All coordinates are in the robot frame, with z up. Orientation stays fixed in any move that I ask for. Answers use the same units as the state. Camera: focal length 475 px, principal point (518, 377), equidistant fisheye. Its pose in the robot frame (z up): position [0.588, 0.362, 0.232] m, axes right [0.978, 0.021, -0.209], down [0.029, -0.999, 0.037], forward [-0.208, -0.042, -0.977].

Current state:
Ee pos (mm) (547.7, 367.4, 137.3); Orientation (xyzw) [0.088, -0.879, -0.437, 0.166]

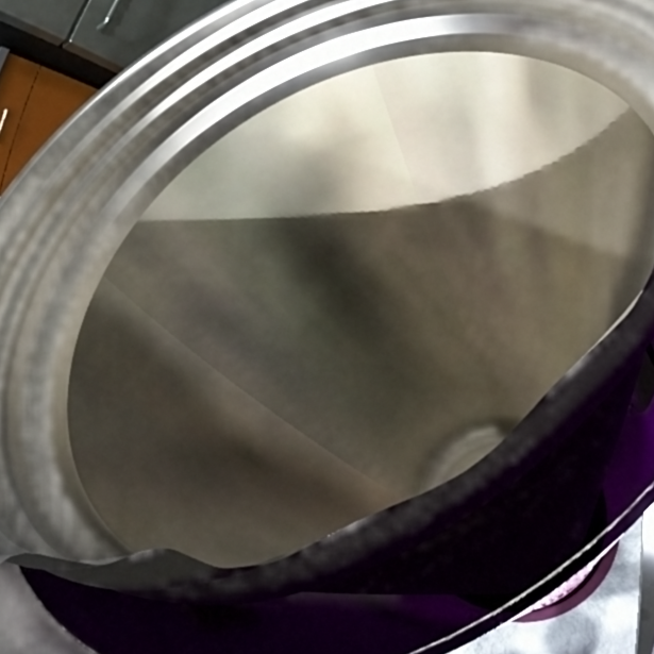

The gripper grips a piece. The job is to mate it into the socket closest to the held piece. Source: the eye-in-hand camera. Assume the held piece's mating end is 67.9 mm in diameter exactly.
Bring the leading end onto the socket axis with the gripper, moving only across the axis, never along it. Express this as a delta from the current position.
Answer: (-2.9, 1.3, -0.9)
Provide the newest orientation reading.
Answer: [0.088, -0.879, -0.437, 0.166]
